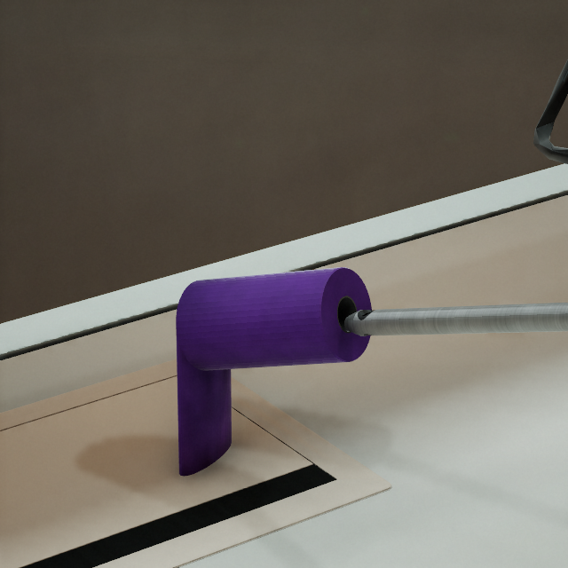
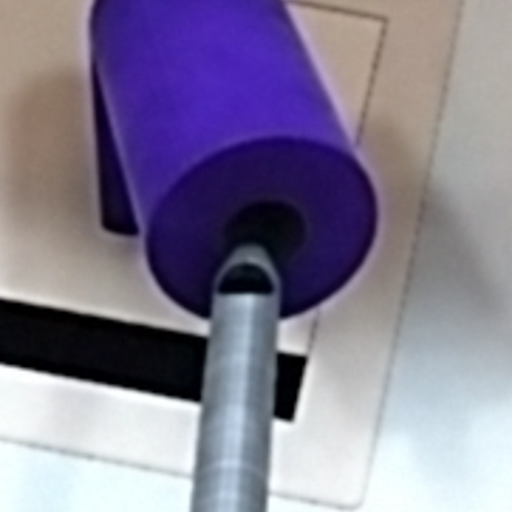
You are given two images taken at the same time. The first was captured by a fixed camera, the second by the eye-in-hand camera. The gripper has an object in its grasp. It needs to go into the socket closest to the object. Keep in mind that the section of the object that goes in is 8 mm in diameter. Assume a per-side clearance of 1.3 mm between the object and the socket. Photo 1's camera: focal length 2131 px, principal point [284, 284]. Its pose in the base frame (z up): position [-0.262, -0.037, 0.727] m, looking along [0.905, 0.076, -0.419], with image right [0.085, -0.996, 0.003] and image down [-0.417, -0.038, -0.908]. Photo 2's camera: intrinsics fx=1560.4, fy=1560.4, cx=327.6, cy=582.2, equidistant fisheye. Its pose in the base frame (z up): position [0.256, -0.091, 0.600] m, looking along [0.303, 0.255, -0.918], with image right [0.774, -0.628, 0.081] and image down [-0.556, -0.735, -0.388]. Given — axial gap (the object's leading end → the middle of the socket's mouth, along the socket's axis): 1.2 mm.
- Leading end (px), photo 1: [349, 323]
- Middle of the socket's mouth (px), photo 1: [347, 314]
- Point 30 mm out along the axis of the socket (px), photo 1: [430, 308]
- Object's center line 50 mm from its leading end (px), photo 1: [464, 319]
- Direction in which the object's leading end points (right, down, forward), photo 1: [-0.65, 0.03, 0.76]
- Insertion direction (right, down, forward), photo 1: [-0.82, 0.07, 0.57]
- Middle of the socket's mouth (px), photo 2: [264, 235]
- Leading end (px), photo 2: [250, 257]
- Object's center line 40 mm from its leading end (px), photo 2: [231, 476]
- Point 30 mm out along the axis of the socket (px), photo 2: [323, 396]
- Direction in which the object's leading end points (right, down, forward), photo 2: [0.01, -0.72, 0.69]
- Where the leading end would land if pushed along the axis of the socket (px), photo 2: [248, 251]
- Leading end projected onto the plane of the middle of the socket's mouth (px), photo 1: [345, 323]

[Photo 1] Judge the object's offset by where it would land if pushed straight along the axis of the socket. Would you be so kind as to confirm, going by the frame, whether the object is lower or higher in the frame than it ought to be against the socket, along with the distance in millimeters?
Lower, 2.8 mm

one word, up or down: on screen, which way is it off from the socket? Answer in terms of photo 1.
down

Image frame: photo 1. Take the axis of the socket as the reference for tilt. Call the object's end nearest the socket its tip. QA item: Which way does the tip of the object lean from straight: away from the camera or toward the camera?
The tip leans 15.1° away from the camera.

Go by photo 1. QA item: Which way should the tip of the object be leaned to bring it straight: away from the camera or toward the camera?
The tip should be leaned 15.1° toward the camera.

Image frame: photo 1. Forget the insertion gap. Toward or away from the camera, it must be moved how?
Away from the camera

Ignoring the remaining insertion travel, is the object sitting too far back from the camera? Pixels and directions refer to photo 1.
No.

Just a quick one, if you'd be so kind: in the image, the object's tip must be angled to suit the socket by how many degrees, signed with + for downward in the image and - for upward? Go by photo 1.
+1.5°

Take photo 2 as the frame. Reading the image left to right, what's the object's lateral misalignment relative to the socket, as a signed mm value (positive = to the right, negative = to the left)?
-2.5 mm

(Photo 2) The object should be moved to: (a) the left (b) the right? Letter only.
b
